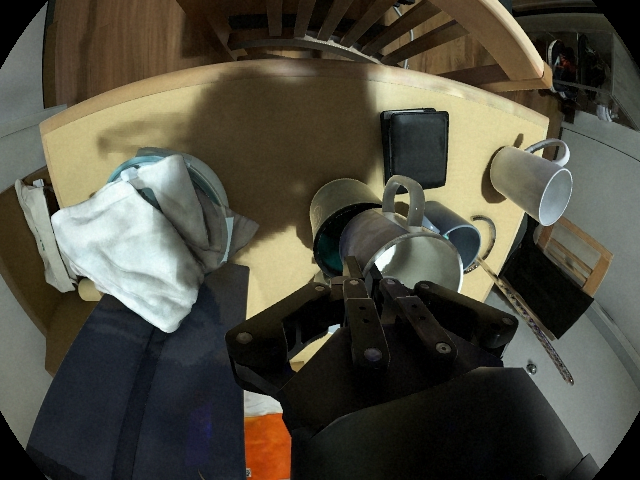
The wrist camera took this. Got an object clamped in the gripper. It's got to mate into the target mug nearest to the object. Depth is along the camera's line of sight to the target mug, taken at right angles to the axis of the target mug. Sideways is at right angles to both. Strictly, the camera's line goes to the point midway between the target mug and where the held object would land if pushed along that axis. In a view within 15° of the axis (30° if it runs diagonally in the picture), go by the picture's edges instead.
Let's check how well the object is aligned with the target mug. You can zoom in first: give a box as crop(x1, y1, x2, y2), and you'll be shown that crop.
crop(220, 90, 490, 360)
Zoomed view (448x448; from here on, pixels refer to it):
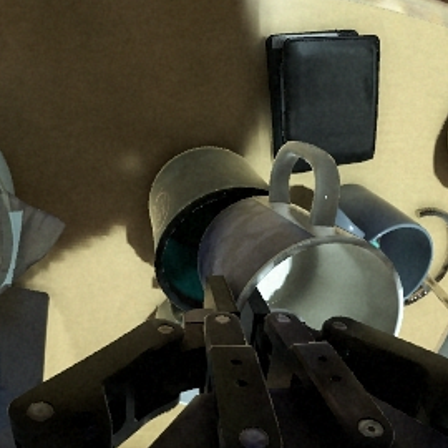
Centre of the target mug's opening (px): (234,261)
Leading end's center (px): (259,258)
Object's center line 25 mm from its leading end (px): (272,272)
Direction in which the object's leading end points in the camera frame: [-0.07, -0.29, 0.96]
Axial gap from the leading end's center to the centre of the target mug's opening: 22.4 mm
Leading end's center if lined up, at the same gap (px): (243,281)
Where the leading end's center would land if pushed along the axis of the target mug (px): (248,239)
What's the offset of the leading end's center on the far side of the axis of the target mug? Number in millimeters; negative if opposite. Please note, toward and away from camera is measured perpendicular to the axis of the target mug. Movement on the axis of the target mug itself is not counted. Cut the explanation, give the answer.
-10.5
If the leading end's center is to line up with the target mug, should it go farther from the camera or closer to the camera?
Farther
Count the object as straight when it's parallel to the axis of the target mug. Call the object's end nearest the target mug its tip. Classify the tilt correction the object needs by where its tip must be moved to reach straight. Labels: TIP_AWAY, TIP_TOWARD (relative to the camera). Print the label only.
TIP_TOWARD
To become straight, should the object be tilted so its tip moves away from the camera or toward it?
It should be tilted so its tip moves toward the camera.
